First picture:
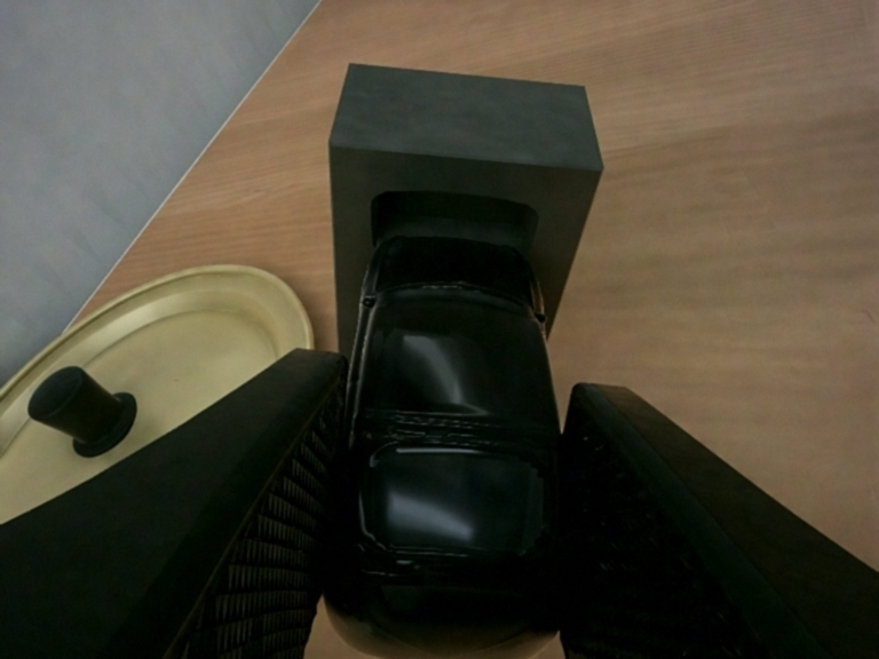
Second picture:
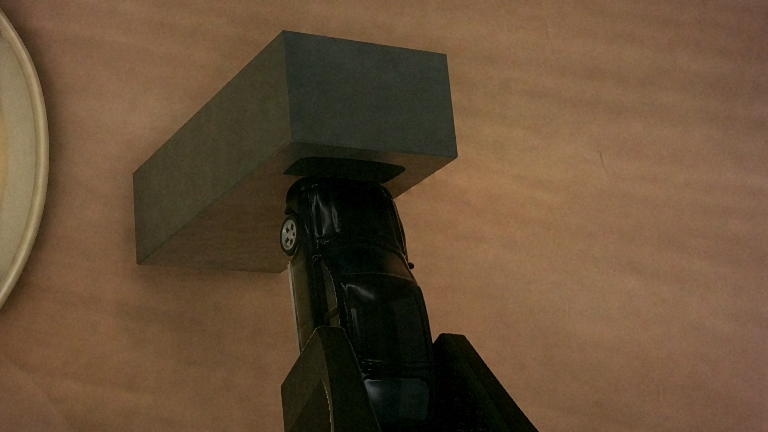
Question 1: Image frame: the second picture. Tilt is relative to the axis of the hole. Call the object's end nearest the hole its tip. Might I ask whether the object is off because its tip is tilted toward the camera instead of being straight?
No

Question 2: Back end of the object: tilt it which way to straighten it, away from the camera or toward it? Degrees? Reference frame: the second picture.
Away from the camera, 5°

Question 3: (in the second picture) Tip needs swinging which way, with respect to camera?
Toward the camera.

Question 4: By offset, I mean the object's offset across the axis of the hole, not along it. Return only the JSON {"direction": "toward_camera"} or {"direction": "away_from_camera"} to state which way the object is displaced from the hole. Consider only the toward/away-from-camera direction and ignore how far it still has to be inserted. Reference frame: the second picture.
{"direction": "away_from_camera"}

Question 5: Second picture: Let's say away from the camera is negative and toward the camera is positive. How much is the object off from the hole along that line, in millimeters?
-5 mm

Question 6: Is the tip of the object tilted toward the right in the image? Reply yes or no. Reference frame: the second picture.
no

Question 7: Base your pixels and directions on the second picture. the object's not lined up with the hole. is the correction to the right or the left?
to the right

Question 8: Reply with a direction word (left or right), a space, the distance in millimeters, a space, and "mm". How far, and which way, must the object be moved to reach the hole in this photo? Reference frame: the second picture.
right 2 mm
